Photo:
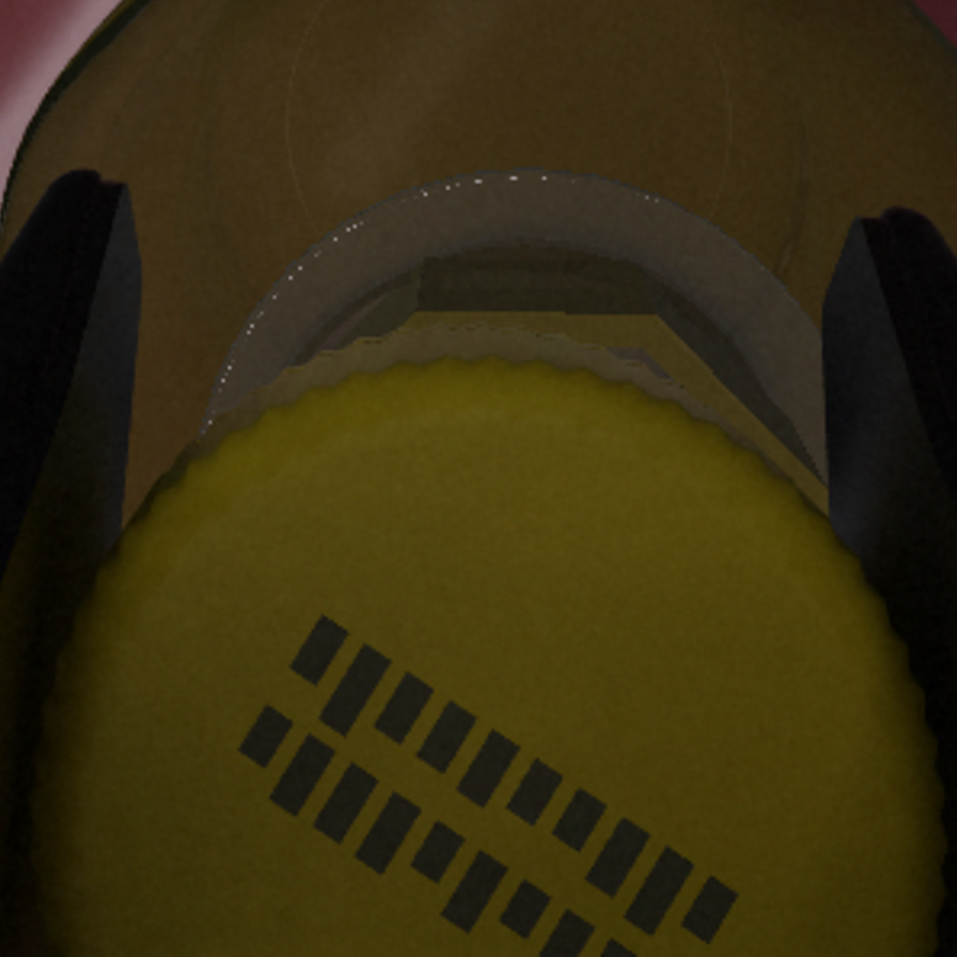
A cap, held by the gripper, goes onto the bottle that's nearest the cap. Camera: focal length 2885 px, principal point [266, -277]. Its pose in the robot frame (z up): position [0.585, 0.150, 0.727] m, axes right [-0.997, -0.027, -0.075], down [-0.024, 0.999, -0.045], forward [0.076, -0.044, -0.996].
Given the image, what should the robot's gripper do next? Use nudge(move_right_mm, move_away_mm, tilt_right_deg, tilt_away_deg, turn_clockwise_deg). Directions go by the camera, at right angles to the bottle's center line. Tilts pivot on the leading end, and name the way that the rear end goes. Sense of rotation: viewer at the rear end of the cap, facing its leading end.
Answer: nudge(2.7, -3.1, -2, 6, 0)
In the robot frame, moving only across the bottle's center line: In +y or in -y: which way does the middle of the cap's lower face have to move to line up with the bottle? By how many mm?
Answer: -y, 3.2 mm
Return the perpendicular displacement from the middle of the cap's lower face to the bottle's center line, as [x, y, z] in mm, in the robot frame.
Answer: [-2.5, -3.2, 0.0]
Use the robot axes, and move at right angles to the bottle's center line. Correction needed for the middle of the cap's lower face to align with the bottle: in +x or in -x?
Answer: -x
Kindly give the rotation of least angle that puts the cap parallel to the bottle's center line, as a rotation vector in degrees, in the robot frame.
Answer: [-7, 1, 0]
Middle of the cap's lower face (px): [473, 725]
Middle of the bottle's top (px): [535, 604]
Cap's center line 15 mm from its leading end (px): [482, 804]
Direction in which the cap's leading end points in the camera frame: [0.05, 0.16, 0.99]
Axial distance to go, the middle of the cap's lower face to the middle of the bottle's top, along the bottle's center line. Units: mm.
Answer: Unclear when looking along the axis: probably 4 to 17 mm. A side view would help.
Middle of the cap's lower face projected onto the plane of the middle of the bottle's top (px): [473, 679]
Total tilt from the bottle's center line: 7°
